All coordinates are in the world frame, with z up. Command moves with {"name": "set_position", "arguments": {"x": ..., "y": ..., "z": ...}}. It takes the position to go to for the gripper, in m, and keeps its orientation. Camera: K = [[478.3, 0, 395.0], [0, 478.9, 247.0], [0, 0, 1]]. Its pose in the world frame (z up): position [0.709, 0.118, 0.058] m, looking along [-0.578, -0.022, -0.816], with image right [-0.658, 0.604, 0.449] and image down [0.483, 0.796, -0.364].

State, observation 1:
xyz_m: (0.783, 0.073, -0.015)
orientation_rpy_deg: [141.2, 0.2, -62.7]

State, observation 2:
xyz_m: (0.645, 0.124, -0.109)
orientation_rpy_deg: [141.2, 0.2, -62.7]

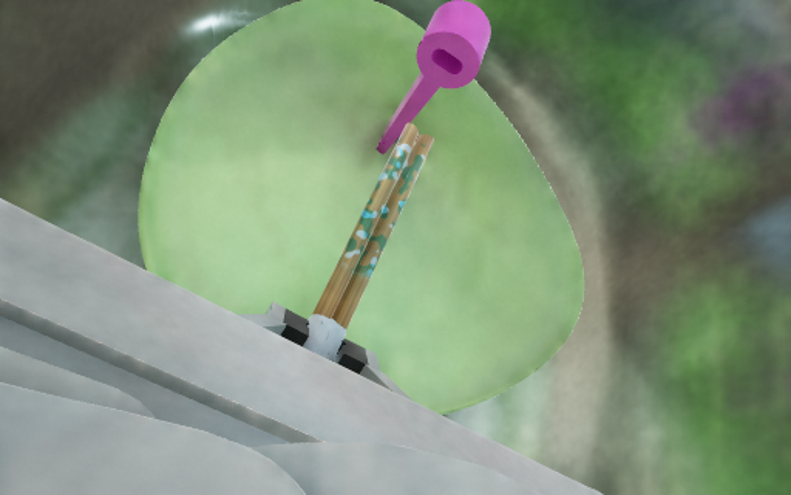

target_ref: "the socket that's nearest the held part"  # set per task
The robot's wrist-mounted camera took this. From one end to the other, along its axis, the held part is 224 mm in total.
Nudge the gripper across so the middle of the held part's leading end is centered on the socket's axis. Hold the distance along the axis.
{"name": "set_position", "arguments": {"x": 0.647, "y": 0.120, "z": -0.096}}
